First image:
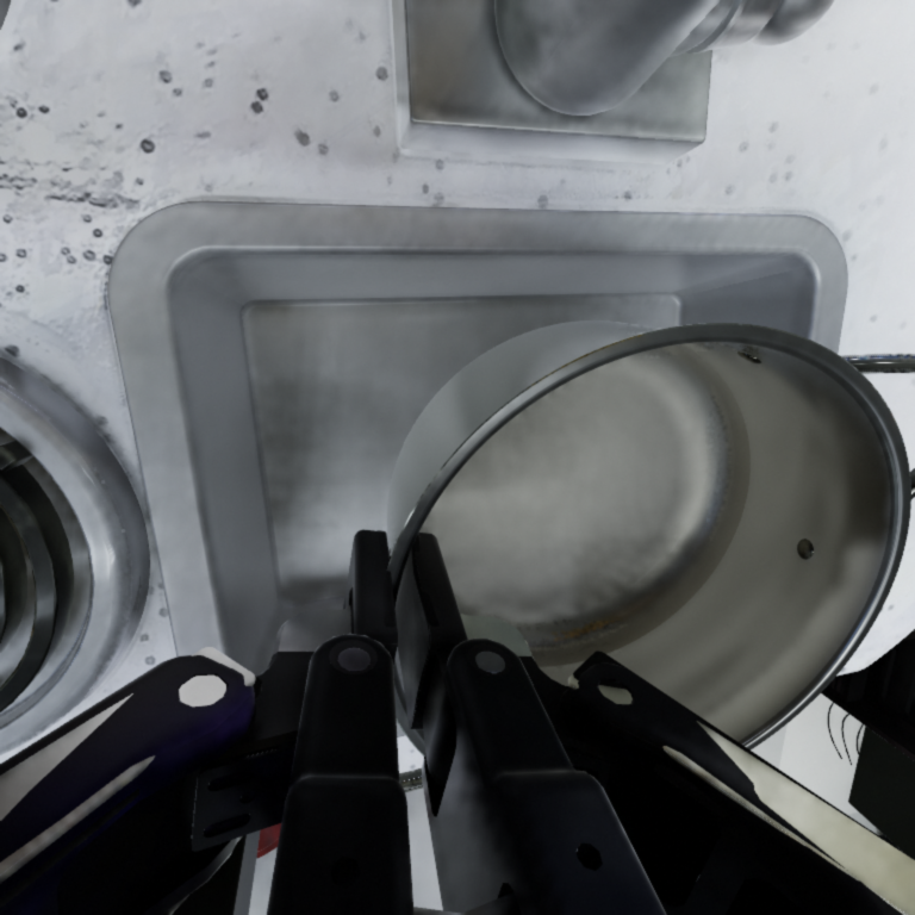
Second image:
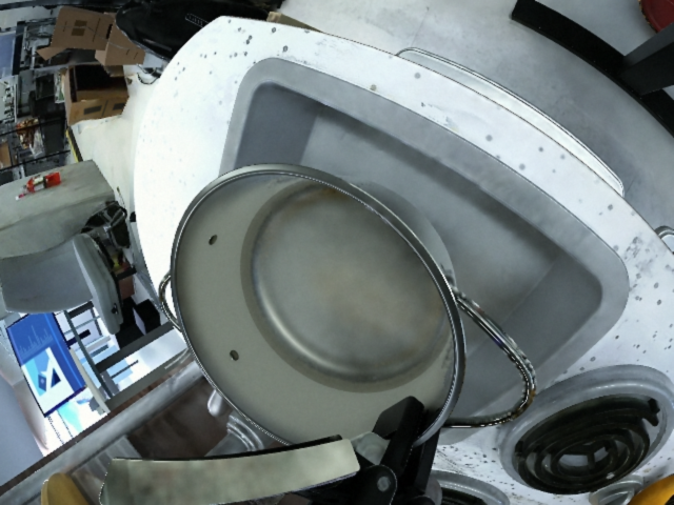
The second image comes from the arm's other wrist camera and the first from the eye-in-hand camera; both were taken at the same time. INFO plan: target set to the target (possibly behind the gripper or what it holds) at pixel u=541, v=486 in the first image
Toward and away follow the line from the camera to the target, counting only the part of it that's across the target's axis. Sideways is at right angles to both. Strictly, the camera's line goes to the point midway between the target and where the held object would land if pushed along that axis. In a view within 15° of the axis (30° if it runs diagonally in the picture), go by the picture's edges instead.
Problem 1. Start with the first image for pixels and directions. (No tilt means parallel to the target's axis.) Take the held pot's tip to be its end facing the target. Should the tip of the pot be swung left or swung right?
It should be swung left.
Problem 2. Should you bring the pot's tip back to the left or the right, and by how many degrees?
The left, 2.7°
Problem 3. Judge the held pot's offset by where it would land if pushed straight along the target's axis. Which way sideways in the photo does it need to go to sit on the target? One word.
left
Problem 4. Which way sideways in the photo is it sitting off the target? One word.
right
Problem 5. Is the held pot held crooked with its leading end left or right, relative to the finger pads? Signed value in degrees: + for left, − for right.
0.2
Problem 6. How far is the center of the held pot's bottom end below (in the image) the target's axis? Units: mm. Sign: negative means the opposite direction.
-0.1
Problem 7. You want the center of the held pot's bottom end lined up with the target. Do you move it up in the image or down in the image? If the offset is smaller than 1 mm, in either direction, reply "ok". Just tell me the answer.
ok
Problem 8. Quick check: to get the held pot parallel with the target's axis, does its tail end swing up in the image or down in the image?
up
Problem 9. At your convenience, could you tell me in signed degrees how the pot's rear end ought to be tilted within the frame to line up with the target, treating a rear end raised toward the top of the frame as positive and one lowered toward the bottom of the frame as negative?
+8.0°
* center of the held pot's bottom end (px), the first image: (560, 496)
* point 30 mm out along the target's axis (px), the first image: (579, 514)
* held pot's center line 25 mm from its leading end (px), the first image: (591, 533)
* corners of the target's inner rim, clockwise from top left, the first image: (158, 251), (825, 252), (773, 629), (238, 735)
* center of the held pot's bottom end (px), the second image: (344, 287)
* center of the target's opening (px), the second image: (357, 280)
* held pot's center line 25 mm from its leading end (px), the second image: (323, 307)
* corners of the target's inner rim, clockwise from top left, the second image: (256, 75), (613, 293), (433, 439), (215, 267)
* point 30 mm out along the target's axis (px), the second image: (329, 305)
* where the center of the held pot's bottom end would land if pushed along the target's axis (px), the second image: (354, 278)
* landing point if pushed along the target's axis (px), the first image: (545, 486)
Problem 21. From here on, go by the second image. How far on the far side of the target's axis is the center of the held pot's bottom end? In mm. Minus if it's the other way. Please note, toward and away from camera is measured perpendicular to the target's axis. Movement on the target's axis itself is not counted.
0.5
